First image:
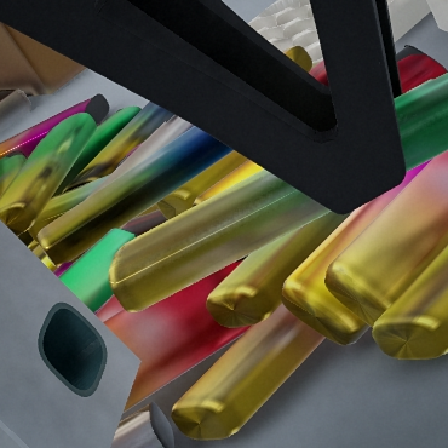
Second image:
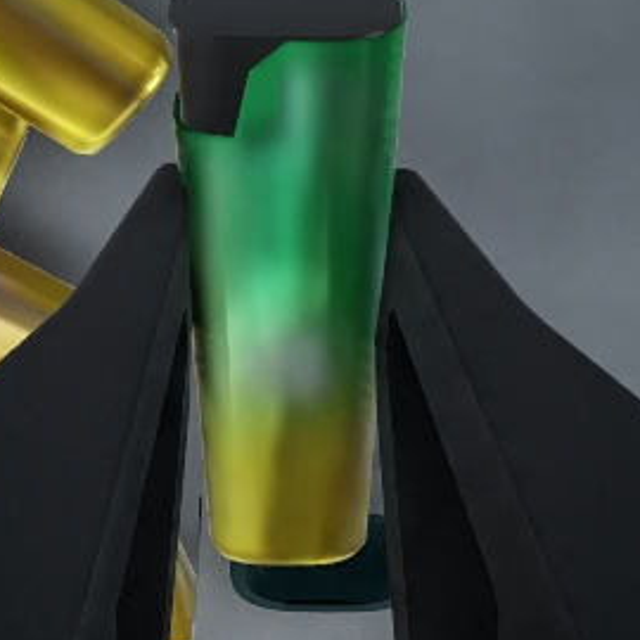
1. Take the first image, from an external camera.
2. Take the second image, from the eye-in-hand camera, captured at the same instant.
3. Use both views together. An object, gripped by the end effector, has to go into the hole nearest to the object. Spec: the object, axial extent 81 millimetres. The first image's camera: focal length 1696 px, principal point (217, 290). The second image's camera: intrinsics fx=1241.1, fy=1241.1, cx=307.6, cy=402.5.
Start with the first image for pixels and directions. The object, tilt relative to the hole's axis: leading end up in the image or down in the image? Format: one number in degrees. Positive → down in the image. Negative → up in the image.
-12
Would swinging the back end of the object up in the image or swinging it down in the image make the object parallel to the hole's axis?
up
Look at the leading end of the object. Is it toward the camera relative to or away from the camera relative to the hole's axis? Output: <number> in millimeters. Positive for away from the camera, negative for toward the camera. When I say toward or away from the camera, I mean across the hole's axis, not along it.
+5.1
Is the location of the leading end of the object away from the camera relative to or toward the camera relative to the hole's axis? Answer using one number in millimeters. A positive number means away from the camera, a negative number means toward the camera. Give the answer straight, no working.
+5.1
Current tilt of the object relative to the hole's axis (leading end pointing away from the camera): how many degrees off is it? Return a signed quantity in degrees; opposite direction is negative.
-3
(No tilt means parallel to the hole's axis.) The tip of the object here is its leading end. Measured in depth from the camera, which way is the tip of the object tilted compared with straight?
Toward the camera
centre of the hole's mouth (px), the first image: (73, 348)
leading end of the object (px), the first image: (122, 282)
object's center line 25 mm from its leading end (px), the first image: (233, 223)
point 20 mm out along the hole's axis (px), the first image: (146, 286)
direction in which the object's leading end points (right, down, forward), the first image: [-0.85, 0.44, 0.27]
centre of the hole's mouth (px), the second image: (325, 561)
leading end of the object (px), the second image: (288, 538)
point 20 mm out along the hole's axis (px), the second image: (331, 505)
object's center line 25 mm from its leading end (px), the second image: (287, 418)
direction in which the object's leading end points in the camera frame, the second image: [-0.01, 0.66, 0.75]
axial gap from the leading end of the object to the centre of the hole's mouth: 14.7 mm
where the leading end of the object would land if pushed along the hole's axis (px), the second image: (287, 576)
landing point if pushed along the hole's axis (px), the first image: (69, 327)
